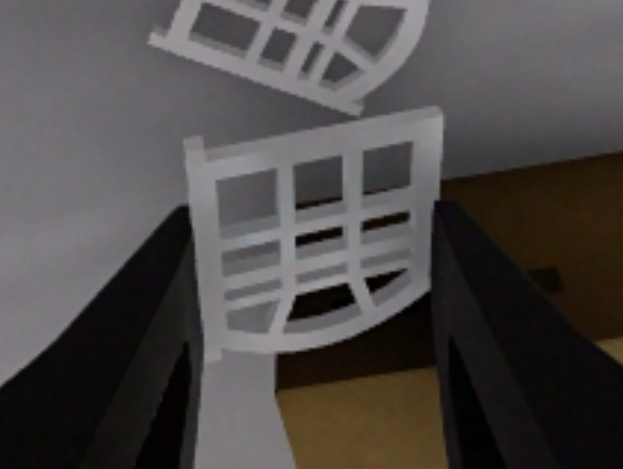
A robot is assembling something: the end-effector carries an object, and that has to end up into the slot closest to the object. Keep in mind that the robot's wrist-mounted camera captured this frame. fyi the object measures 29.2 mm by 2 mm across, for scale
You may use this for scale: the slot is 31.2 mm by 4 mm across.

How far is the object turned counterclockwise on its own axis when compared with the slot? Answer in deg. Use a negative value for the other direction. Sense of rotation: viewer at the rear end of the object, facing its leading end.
+14
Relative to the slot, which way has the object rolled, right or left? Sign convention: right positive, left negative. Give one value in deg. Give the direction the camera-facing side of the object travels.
+14
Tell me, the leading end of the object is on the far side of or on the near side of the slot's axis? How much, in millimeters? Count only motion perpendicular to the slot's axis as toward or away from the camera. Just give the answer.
Near side, 4.4 mm
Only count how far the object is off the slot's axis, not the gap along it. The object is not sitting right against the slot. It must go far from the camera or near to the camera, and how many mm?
Far from the camera, by 4.4 mm.
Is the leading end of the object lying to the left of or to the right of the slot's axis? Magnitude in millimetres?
Left, 16.9 mm
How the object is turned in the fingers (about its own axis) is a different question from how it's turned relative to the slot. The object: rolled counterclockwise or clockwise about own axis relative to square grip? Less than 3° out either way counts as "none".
Counterclockwise
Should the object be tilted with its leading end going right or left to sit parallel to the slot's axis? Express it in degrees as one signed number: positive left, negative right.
-10
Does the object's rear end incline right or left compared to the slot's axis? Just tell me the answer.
Right
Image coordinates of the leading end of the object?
(320, 339)
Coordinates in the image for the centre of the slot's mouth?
(444, 296)
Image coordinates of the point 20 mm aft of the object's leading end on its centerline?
(319, 219)
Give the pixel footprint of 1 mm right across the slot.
7.5
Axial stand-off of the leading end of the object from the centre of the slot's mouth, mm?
2.9 mm
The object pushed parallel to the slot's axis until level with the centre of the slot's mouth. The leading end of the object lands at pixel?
(324, 354)
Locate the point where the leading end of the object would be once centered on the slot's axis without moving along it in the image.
(442, 280)
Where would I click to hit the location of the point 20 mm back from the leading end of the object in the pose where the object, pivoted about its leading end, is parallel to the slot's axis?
(290, 223)
